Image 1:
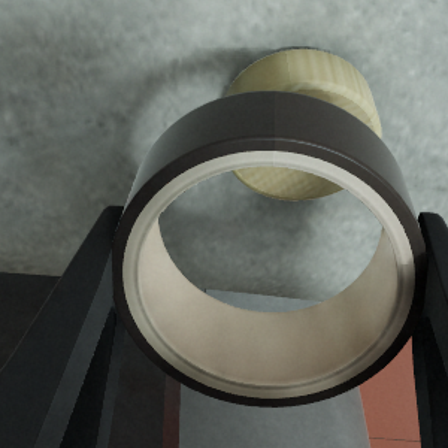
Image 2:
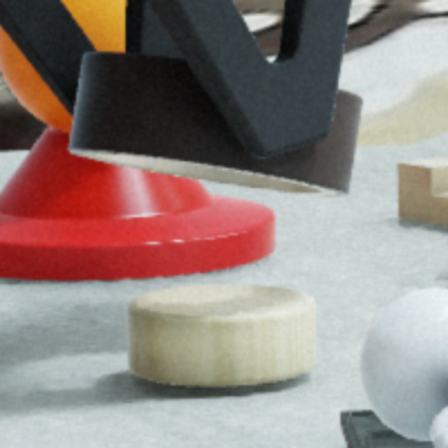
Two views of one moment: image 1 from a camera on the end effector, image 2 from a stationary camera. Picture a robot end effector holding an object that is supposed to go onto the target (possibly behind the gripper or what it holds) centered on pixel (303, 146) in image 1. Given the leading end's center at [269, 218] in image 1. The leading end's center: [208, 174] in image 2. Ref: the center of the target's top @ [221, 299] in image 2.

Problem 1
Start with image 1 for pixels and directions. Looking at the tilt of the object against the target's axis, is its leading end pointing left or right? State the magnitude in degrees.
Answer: 4° right

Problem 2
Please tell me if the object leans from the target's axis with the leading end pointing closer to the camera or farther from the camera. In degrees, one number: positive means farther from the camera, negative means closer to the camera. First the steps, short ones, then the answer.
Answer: If it were straight, the object would be seen about 48° from end-on
It's seen about 33° from end-on
Its tail end leans 48 - 33 = 15° closer to the camera, so its leading end points farther from the camera
Answer: 15

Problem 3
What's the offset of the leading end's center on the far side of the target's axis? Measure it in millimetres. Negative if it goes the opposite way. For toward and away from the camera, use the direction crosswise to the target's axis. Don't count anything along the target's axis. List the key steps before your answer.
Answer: Image 1: leading end at [269, 218], target at [303, 146]
Image 2: leading end at [208, 174], target at [221, 299]
Let g be the gap along the axis, d the offset away from image 1's camera, and s the offset to the right in image 1
s ≈ -8.1 mm
In image 1 it looks 11.2 mm out along the axis: 0.68 g + 0.73 d + 0.03 s = 11.2
In image 2 it looks 21.6 mm out along the axis: 0.98 g - 0.1 d - 0.15 s = 21.6
Solving: g = 20.5 mm, d = -3.4 mm
Answer: -3.4
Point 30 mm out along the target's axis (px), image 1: [324, 270]
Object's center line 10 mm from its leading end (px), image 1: [268, 253]
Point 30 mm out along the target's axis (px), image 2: [216, 125]
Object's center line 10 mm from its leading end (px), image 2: [217, 116]
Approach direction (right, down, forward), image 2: [0.02, 0.98, 0.18]
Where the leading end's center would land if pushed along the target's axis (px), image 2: [211, 291]
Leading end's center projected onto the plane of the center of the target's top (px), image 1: [261, 138]

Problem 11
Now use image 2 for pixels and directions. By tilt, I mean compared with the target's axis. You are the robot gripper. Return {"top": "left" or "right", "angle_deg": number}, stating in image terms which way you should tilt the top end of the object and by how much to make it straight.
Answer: {"top": "left", "angle_deg": 10}

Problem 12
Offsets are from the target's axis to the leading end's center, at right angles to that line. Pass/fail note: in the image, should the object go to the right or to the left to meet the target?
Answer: To the right

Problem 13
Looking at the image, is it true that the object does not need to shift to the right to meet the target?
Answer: No
